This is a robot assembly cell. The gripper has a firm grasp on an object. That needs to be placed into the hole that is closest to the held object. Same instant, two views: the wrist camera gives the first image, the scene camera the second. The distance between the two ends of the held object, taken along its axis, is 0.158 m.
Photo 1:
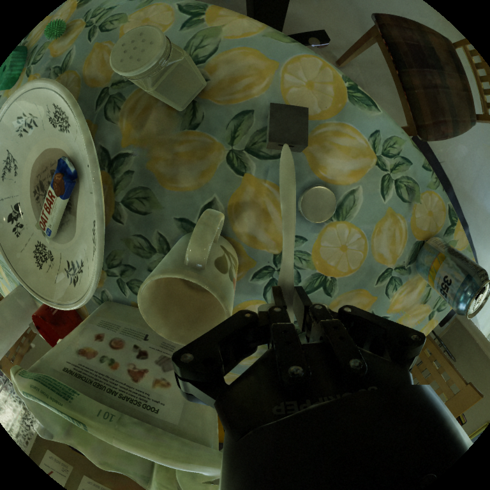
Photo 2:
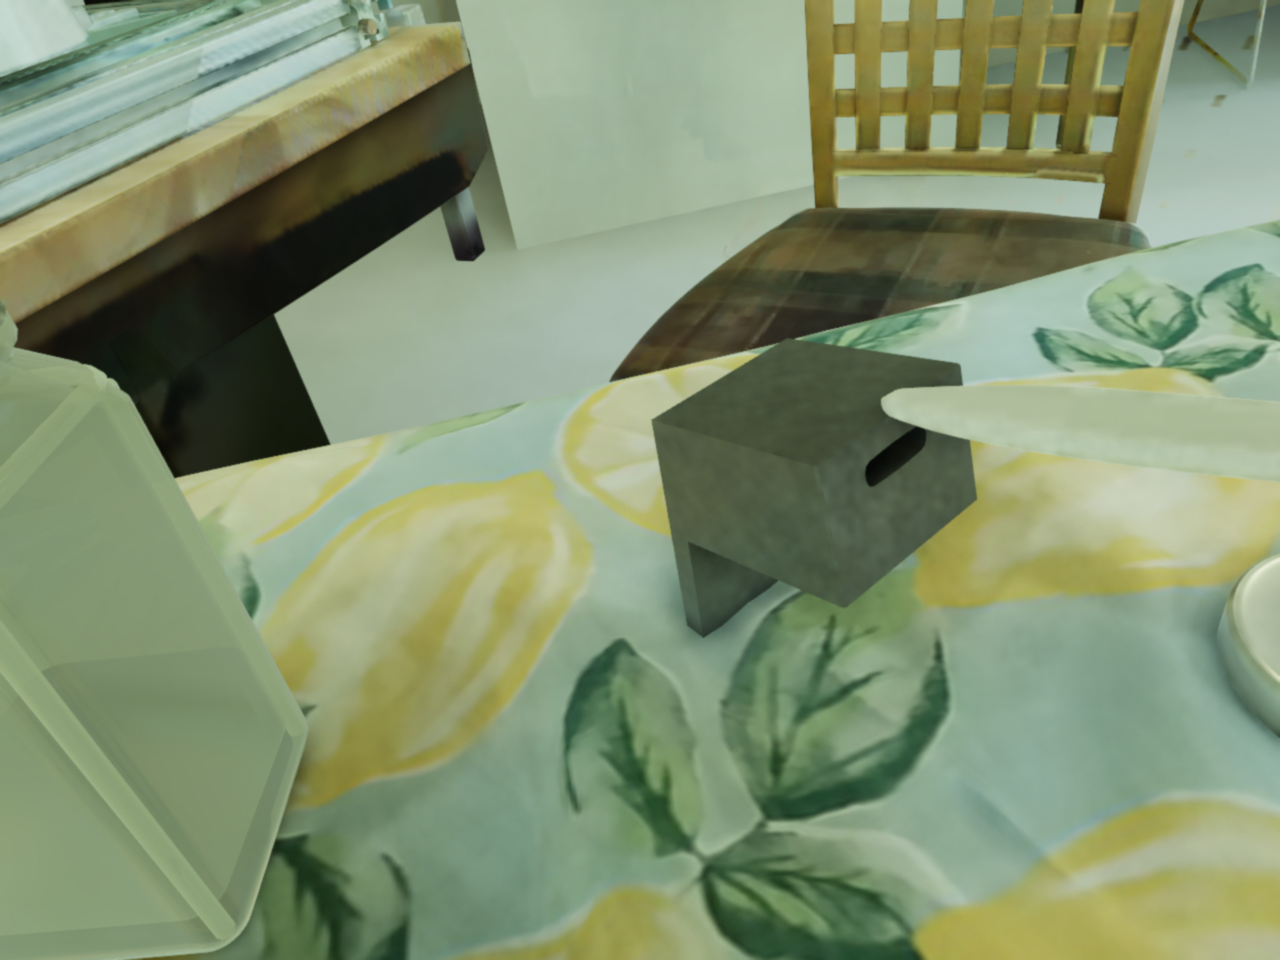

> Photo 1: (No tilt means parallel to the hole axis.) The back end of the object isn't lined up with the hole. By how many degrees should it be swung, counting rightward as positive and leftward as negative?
-6°
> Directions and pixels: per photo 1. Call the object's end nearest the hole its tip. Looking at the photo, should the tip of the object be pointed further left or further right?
It should be pointed further right.
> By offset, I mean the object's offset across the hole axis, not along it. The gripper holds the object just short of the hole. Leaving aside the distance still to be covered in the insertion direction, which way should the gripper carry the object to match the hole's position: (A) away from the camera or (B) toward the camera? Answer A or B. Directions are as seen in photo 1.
A
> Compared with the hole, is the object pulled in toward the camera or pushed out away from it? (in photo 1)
Pulled in
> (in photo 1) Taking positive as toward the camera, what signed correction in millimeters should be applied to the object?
-9.8 mm
